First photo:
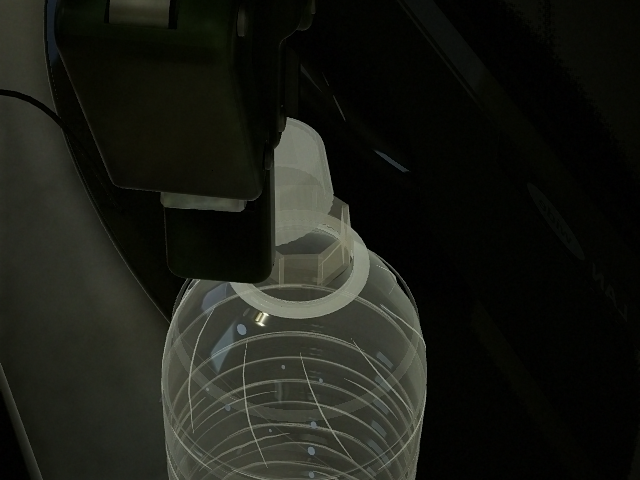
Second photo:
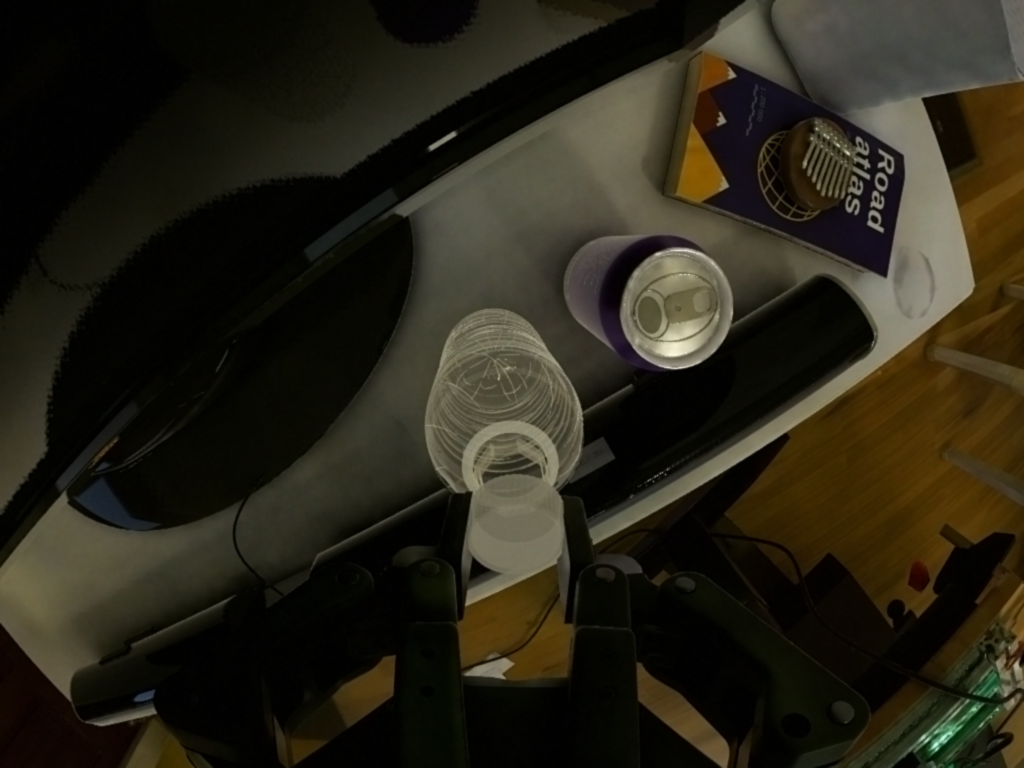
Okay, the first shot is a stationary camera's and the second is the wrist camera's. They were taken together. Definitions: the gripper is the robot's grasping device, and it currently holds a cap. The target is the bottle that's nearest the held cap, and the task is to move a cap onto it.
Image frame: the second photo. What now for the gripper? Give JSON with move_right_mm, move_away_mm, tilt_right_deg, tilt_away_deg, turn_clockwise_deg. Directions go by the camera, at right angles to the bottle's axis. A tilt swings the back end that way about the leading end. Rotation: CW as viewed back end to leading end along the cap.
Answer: {"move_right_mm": 0.2, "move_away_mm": -7.1, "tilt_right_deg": 6, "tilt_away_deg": -9, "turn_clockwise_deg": 0}
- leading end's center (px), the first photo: (266, 203)
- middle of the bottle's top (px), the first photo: (298, 221)
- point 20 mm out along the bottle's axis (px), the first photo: (300, 153)
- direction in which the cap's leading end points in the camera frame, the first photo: [0.13, 0.75, 0.65]
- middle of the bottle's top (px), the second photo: (512, 484)
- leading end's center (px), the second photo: (516, 512)
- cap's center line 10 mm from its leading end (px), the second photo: (516, 534)
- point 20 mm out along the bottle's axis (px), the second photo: (517, 517)
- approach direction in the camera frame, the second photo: [-0.07, -0.27, 0.96]
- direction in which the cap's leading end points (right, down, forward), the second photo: [0.01, -0.43, 0.90]
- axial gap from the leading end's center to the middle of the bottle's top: 5.0 mm
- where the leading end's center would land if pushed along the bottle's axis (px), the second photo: (515, 504)
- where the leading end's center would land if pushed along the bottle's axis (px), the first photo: (266, 220)
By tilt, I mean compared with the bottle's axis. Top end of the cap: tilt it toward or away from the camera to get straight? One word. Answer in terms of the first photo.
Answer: toward
